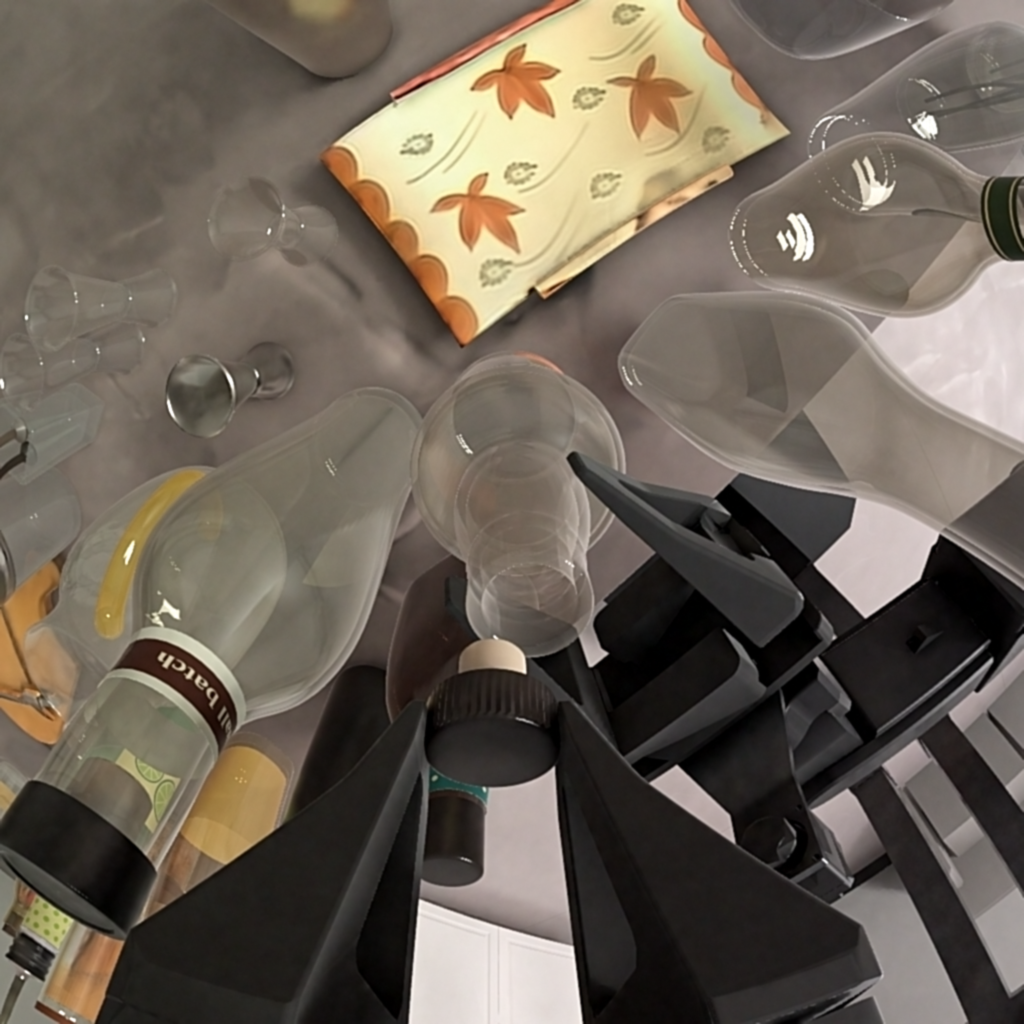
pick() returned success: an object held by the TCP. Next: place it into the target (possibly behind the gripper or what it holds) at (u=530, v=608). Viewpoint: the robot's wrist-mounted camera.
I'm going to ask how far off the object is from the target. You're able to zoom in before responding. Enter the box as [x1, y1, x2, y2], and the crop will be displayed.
[380, 560, 660, 840]
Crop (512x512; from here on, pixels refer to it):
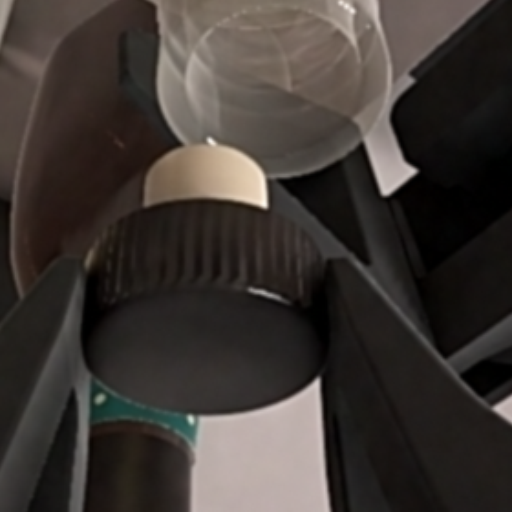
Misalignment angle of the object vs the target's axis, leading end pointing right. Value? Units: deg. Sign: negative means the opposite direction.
0
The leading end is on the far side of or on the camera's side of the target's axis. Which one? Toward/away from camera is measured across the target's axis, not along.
Far side
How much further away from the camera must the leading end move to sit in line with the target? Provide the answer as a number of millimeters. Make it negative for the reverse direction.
-11.1
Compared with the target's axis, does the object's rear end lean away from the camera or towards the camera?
Away
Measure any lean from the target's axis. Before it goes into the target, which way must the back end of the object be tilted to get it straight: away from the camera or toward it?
The back end must be tilted 8° toward the camera.
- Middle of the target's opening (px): (274, 88)
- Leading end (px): (205, 181)
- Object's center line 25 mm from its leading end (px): (205, 343)
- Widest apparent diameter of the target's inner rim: 180 px
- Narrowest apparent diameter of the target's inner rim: 150 px
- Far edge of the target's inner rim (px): (275, 159)
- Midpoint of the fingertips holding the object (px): (205, 296)
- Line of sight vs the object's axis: 47 degrees
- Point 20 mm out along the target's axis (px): (283, 187)
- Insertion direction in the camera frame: [-0.02, -0.38, 0.92]
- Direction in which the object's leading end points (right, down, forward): [-0.02, -0.52, 0.86]
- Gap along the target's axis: 4.8 mm
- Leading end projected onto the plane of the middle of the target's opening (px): (205, 159)
